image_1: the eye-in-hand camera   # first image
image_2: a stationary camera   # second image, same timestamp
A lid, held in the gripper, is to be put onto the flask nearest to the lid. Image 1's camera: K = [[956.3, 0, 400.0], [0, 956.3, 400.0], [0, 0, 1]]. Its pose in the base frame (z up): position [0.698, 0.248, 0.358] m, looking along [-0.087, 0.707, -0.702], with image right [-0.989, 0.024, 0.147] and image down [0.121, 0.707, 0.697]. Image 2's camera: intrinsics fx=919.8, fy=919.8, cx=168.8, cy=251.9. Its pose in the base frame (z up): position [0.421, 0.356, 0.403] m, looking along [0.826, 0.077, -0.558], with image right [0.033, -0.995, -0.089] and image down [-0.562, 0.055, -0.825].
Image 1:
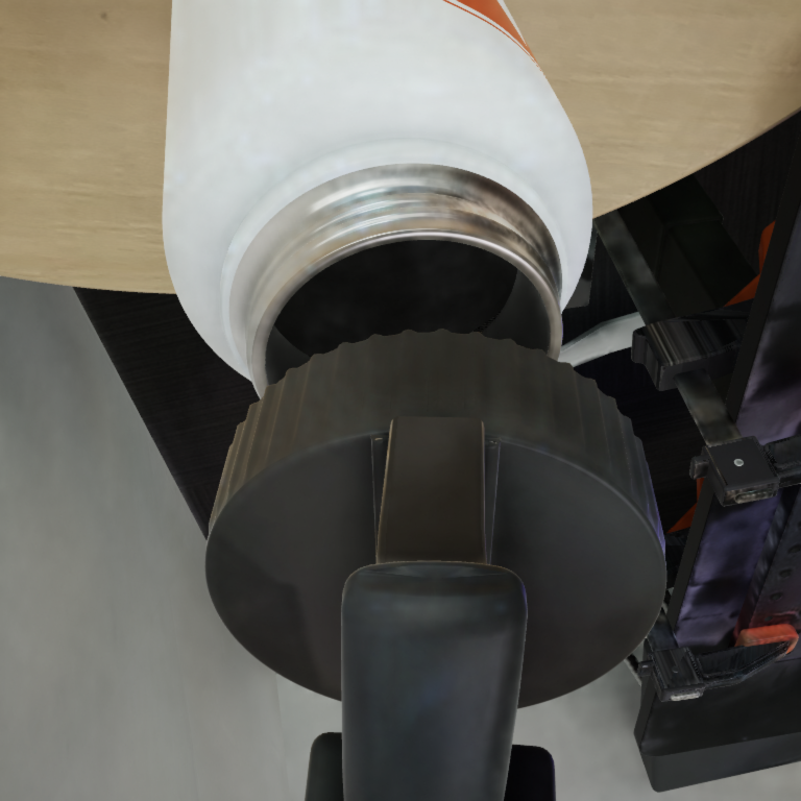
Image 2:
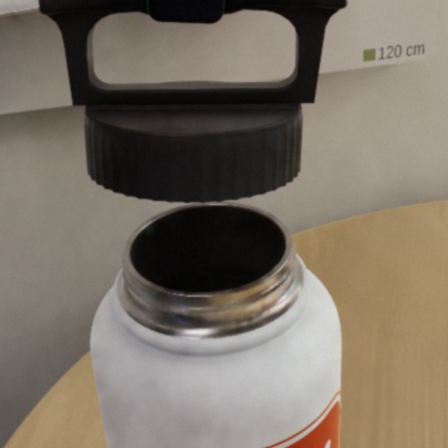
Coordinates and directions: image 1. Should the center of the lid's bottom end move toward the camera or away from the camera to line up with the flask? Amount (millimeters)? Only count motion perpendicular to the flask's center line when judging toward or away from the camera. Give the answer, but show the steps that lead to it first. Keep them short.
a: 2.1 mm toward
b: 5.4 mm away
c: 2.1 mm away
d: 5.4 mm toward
Image 1: leading end at (435, 494), flask at (410, 361)
Image 2: leading end at (193, 167), flask at (206, 244)
Let g be the gap along the axis, d the offset away from image 1's camera, and s the offset to the right in image 1
s ≈ -0.9 mm
In image 1 it looks 22.0 mm out along the axis: 0.69 g + 0.73 d = 22.0
In image 2 it looks -2.2 mm across the axis (right is positive): -0.99 d + 0.1 s = -2.2
Solving: g = 29.6 mm, d = 2.1 mm
Answer: a
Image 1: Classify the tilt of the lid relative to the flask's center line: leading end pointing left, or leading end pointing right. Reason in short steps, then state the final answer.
Leading end at (435, 494)
50 mm back along its center line: (427, 788)
If it were straight, that would be at (503, 795)
The difference has a component of 71.4 px left
At about 7.95 px/mm, that's 71.4 / 7.95 = 9.0 mm
Its rear end leans asin(9.0 / 50) = 10° that way, so its leading end points right
Answer: Right
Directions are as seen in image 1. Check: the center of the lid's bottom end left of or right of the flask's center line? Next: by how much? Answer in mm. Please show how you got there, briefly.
Leading end at (435, 494), flask at (410, 361)
Gap along the axis ≈ 29.9 mm
Pushed straight on, it lands at (407, 371)
Its miss has a component of 5.0 px left
Scale that way ≈ 5.41 px/mm
Offset = 5.0 / 5.41 = 0.9 mm
Answer: 0.9 mm left
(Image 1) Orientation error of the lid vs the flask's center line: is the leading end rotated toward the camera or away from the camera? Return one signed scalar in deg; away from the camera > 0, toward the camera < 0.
5
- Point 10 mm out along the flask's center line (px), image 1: (419, 399)
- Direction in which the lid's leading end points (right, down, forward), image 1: [0.05, -0.66, 0.75]
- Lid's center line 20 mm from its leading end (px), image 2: (193, 106)
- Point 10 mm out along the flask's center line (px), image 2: (204, 219)
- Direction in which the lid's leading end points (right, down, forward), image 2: [0.02, 0.92, 0.39]
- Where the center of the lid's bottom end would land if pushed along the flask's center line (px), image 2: (200, 244)
